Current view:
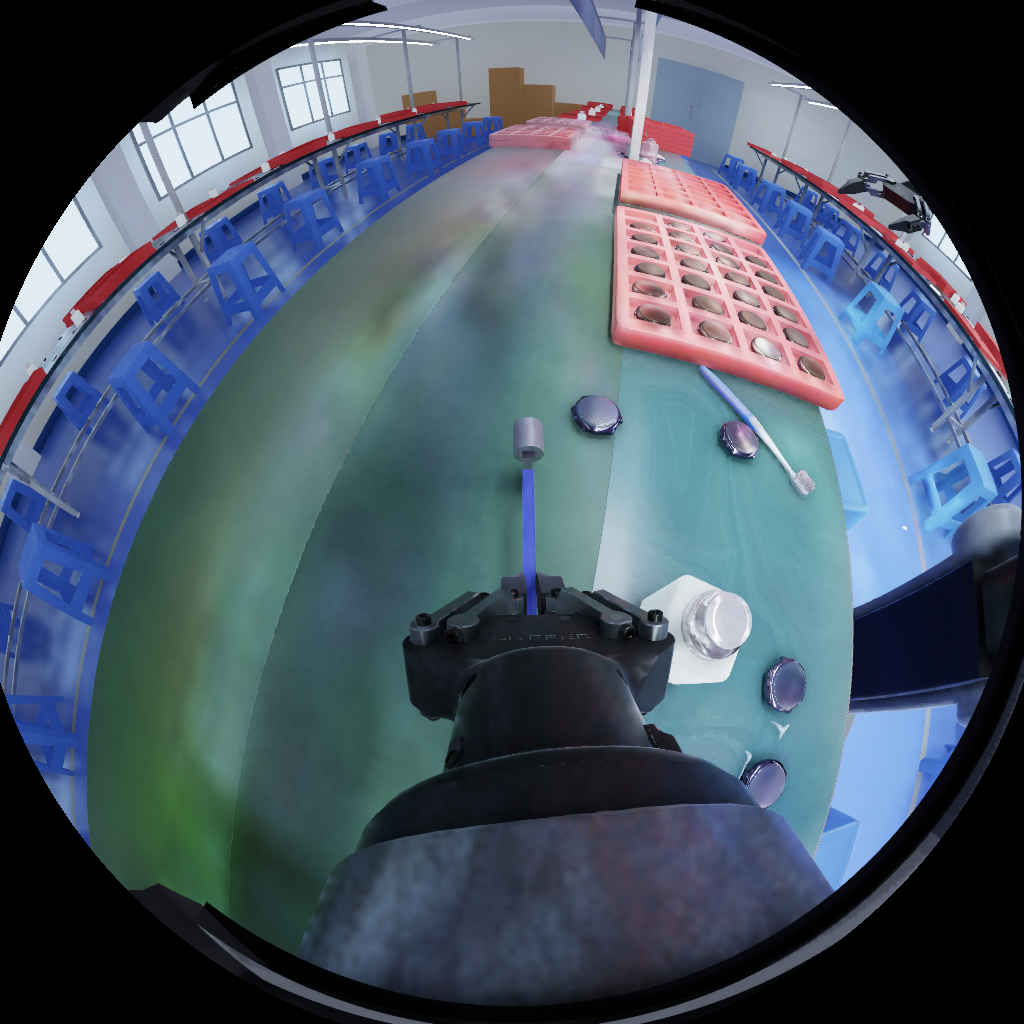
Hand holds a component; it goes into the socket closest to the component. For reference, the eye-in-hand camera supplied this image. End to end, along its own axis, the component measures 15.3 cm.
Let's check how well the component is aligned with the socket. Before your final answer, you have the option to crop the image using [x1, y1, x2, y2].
[480, 430, 580, 530]
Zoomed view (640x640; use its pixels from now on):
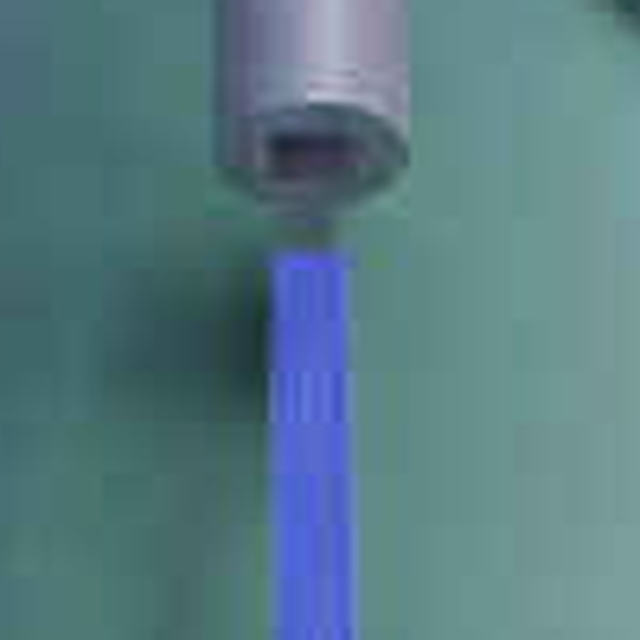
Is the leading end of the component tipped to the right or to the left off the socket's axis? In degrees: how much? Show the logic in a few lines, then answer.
Leading end at (307, 253)
30 mm back along its center line: (312, 500)
If it were straight, that would be at (311, 500)
The difference has a component of 0.4 px to the right
At about 9.61 px/mm, that's 0.4 / 9.61 = 0.0 mm
Its back end leans asin(0.0 / 30) = 0° that way
Final answer: 0 deg
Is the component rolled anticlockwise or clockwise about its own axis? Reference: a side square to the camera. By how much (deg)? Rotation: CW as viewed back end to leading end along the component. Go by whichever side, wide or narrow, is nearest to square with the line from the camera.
Hard to tell from this view: somewhere between 7 deg clockwise and 29 deg anticlockwise. A closer look or another angle would help.
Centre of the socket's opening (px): (311, 156)
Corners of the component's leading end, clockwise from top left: (269, 252), (345, 249), (345, 255), (270, 258)
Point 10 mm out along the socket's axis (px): (312, 231)
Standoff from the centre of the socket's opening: 13.1 mm
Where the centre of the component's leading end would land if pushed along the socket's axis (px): (305, 154)
